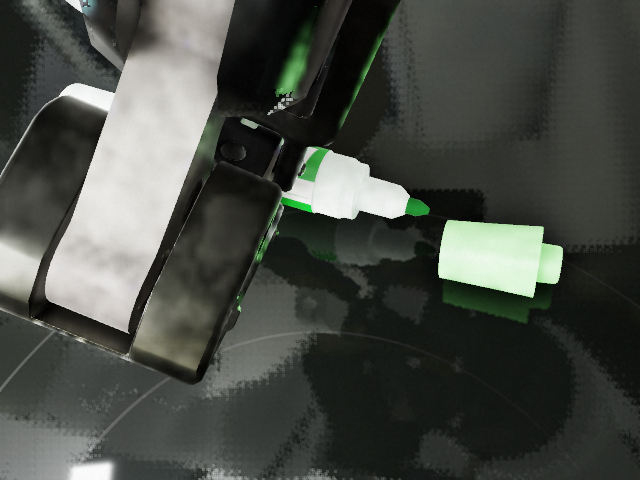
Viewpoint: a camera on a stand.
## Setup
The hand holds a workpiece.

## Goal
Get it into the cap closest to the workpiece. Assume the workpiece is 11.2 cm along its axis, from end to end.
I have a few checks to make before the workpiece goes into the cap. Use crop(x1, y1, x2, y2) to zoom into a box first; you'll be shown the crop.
crop(330, 80, 520, 270)
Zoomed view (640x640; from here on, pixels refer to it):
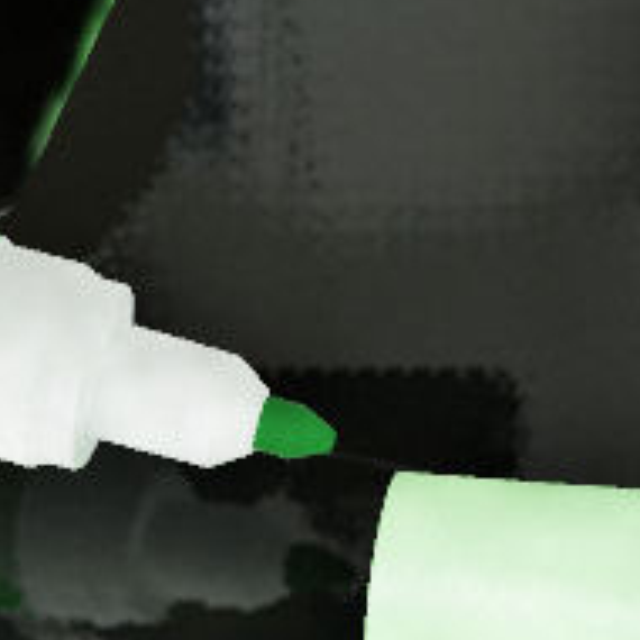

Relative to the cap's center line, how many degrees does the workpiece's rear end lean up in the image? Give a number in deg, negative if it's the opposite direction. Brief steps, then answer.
Leading end at (333, 442)
20 mm back along its center line: (93, 375)
If it were straight, that would be at (91, 412)
The difference has a component of 35.5 px up in the image
At about 12.27 px/mm, that's 35.5 / 12.27 = 2.9 mm
Its rear end leans asin(2.9 / 20) = 8° that way, so its leading end points down in the image
=> 8

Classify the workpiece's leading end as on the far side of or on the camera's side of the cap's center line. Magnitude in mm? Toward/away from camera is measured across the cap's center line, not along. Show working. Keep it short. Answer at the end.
Leading end at (333, 442), cap at (384, 568)
Gap along the axis ≈ 5.4 mm
Pushed straight in, it lands at (403, 450)
Its miss has a component of 1.7 px away from the camera
Scale that way ≈ 1.56 px/mm
Offset = 1.7 / 1.56 = 1.1 mm
=> Far side, 1.1 mm

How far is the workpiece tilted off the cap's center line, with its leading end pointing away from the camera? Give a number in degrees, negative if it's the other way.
6
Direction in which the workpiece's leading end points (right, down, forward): [0.93, 0.28, -0.22]
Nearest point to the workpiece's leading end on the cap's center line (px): (315, 559)
